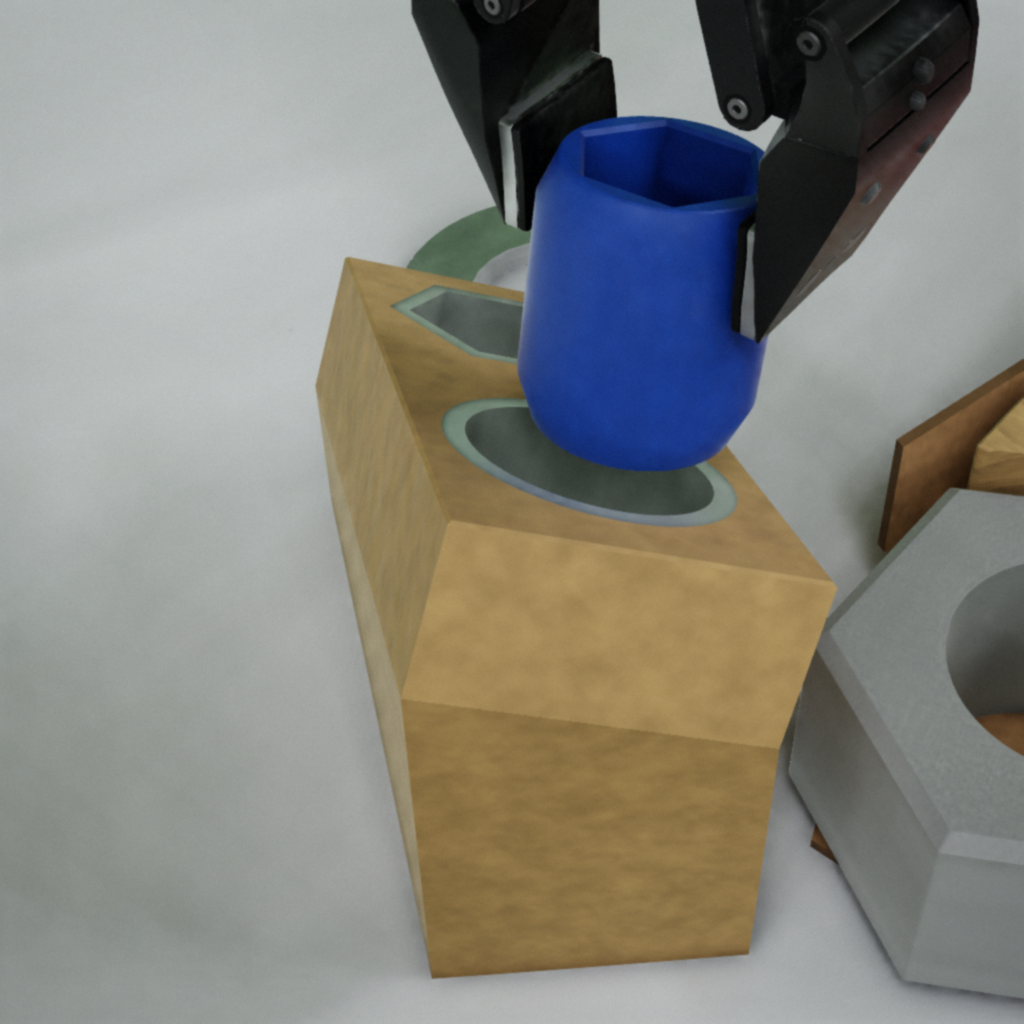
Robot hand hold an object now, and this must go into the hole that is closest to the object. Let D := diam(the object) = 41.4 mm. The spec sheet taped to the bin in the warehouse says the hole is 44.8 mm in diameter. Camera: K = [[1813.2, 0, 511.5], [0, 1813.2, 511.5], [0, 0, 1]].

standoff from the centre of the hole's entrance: 8.2 mm
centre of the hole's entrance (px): (590,458)
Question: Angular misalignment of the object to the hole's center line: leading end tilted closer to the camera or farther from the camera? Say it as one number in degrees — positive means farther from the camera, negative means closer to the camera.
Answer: +15
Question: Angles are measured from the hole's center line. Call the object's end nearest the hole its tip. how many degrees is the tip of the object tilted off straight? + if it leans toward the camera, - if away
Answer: -15°
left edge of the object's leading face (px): (528,395)
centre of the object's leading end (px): (630,414)
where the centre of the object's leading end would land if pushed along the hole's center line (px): (618,456)
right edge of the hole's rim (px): (714,495)
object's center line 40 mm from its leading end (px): (662,206)
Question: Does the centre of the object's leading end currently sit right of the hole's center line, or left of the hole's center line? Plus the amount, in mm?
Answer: right, 4.6 mm
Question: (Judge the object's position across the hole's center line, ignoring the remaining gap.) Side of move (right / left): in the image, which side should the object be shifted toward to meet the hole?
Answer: Left
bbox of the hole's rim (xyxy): [465, 407, 713, 515]
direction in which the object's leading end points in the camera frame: [-0.09, 0.81, 0.58]
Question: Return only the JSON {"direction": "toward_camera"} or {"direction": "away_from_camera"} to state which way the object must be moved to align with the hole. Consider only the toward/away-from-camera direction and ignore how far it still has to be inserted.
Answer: {"direction": "toward_camera"}
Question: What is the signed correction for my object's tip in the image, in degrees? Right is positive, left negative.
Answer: -7°
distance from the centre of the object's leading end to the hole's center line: 6.9 mm
